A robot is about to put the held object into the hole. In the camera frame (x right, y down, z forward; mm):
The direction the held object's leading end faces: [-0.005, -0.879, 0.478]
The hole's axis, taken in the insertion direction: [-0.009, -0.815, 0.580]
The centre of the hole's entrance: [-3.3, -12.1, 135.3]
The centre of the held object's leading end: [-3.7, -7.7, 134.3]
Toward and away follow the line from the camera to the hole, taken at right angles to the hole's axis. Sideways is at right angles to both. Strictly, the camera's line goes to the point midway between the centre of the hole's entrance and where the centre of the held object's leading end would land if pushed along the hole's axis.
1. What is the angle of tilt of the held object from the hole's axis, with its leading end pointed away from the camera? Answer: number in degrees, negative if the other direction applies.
-7
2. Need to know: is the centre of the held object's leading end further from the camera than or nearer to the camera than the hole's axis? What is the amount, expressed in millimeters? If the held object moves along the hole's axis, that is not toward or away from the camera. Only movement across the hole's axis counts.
Further, 2 mm
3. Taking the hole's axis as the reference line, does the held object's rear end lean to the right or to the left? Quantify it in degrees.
0°
